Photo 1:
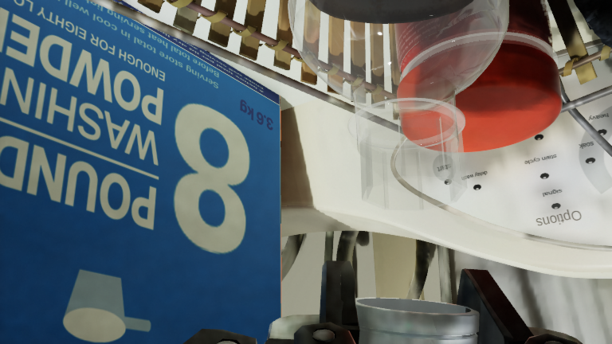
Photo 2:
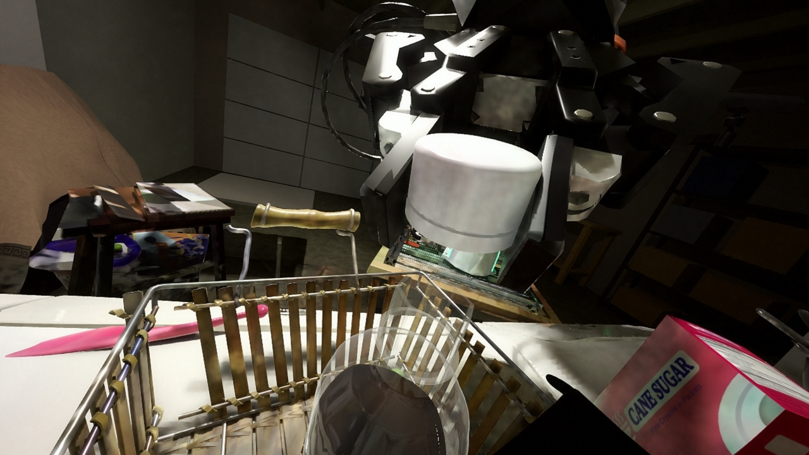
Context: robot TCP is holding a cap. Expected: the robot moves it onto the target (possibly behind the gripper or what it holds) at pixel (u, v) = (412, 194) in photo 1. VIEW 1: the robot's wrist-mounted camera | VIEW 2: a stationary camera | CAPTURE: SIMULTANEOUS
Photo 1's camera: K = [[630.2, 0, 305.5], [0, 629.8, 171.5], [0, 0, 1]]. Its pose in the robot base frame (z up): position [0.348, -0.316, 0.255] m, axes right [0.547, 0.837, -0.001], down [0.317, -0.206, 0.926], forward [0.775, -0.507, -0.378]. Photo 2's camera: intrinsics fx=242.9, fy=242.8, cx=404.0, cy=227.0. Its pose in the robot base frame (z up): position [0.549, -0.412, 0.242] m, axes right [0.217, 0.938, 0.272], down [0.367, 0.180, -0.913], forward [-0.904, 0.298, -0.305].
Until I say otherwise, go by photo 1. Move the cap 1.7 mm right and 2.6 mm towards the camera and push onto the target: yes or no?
No. Tilt the cap's tail end 7° right and 16° towards the camera, pivoting on its leading end. Then make that move, and push it straight on.
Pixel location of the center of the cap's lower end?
[412, 305]
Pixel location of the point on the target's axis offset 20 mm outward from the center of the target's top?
[418, 272]
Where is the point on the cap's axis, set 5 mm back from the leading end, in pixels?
[411, 326]
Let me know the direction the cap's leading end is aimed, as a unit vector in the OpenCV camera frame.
[0.07, -0.99, 0.09]
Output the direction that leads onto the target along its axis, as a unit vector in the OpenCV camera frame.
[0.00, -0.93, 0.38]
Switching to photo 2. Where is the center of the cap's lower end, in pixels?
[458, 217]
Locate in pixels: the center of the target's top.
[435, 295]
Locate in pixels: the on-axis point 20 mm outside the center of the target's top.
[455, 240]
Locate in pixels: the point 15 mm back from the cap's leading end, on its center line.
[472, 165]
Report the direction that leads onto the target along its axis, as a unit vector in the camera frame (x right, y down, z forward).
[-0.27, 0.91, 0.31]
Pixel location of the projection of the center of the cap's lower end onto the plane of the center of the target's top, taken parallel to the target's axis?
[429, 297]
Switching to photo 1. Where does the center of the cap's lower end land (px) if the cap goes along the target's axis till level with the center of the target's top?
[406, 198]
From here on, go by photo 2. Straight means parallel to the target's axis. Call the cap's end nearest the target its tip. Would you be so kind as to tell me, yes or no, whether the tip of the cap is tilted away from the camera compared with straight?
Yes
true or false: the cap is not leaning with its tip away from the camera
false
